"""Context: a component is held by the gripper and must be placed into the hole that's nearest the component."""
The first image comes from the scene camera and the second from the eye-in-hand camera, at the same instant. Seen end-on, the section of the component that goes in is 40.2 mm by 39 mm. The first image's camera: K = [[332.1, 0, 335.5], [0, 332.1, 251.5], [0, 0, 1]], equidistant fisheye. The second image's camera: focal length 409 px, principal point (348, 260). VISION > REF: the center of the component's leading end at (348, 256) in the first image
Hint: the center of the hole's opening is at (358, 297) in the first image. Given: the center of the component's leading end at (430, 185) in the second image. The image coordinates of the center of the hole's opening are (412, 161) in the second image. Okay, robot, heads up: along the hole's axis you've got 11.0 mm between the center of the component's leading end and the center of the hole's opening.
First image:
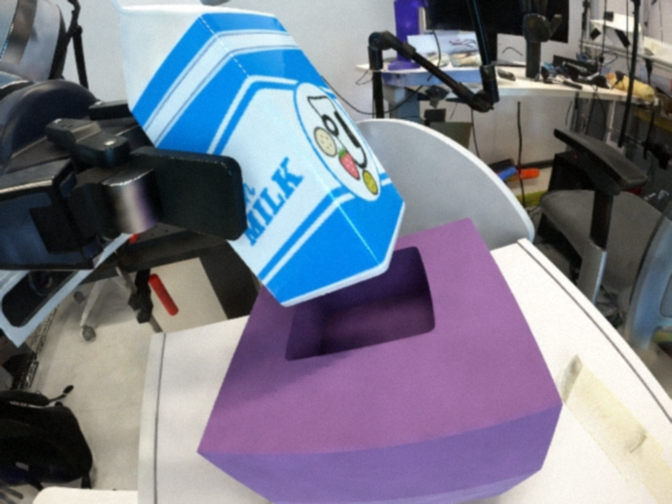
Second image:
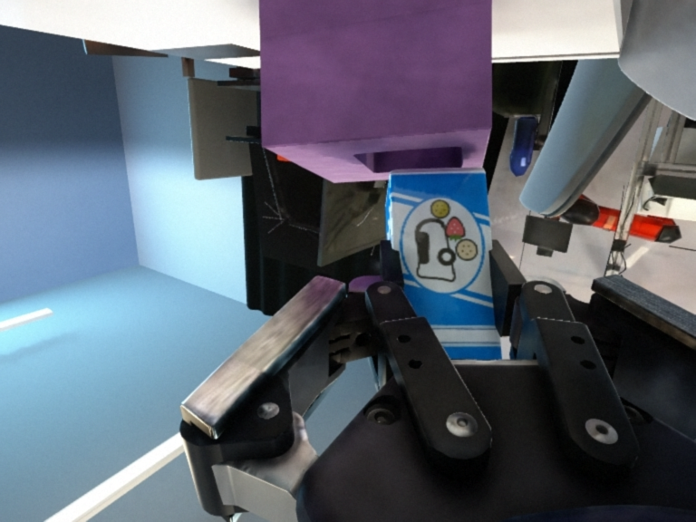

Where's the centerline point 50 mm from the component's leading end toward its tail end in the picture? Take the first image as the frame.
(253, 126)
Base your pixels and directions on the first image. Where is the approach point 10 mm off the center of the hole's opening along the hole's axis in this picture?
(347, 272)
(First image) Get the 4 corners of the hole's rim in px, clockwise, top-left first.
(304, 275), (418, 243), (439, 329), (281, 362)
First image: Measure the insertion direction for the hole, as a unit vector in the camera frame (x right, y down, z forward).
[0.36, 0.81, 0.46]
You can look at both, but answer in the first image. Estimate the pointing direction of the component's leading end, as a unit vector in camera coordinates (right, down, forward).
[0.56, 0.76, 0.33]
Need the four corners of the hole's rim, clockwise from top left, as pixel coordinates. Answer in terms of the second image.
(351, 154), (463, 145), (463, 168), (374, 173)
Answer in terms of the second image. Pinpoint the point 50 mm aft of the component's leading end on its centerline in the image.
(436, 297)
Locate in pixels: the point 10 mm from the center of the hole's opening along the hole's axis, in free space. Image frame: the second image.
(412, 184)
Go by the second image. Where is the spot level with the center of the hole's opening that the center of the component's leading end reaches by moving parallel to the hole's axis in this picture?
(430, 160)
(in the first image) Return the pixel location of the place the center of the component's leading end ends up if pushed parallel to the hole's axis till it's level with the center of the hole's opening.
(359, 282)
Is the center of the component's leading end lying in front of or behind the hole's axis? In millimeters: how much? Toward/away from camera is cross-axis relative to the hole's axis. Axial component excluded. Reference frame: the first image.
behind, 7 mm
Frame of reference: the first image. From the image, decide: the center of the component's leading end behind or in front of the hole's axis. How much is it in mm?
behind, 7 mm
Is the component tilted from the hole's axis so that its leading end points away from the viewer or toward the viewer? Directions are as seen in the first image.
toward
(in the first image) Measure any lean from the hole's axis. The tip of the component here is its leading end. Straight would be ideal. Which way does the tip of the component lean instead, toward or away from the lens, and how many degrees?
Toward the lens, 7°
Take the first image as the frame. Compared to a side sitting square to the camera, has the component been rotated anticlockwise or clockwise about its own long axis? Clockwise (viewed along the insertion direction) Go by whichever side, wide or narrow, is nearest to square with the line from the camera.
clockwise
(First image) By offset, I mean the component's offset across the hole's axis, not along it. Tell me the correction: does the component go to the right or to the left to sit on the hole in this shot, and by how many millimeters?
To the left, 2 millimeters
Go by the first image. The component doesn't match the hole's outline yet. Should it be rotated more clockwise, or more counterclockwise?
It should be rotated more counterclockwise.
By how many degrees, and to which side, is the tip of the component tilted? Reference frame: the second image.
3° to the left
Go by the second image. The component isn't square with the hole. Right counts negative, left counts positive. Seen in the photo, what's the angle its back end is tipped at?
-3°
